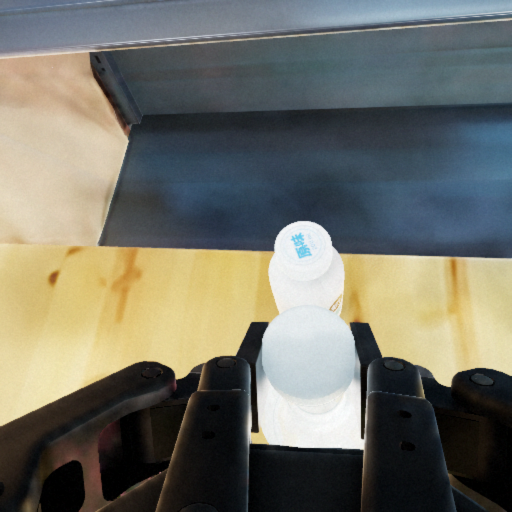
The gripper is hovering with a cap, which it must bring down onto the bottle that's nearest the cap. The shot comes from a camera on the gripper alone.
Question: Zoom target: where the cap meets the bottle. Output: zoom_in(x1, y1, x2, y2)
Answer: zoom_in(240, 300, 390, 450)
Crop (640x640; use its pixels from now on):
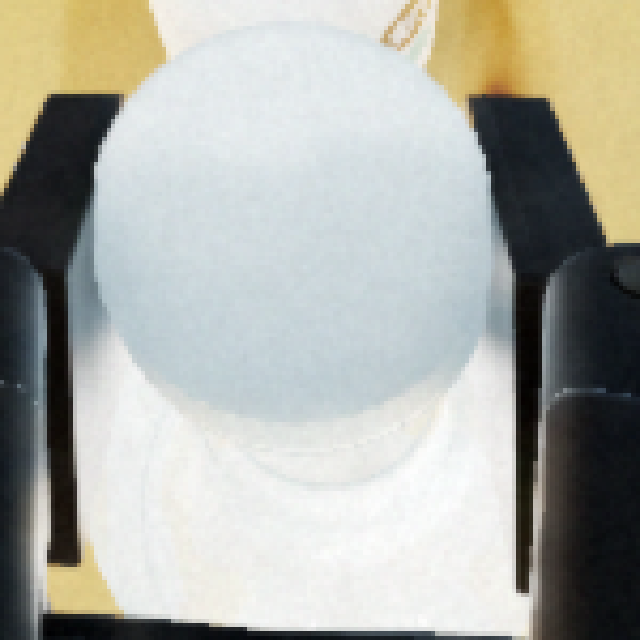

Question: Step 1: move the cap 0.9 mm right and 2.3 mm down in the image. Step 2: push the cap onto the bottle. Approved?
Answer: Yes. It's already straight, so go ahead.
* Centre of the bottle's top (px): (322, 363)
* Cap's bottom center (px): (297, 257)
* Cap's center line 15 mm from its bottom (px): (287, 207)
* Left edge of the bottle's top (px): (192, 367)
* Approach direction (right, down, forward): [0.15, 0.44, 0.88]
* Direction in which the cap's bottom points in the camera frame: [0.16, 0.45, 0.88]

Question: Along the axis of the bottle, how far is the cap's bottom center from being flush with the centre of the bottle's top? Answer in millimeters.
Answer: Unclear when looking along the axis: probably 30 to 49 mm. A side view would settle it.
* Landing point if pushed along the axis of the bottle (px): (312, 339)
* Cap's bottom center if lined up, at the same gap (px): (309, 286)
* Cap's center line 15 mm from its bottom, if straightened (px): (288, 210)
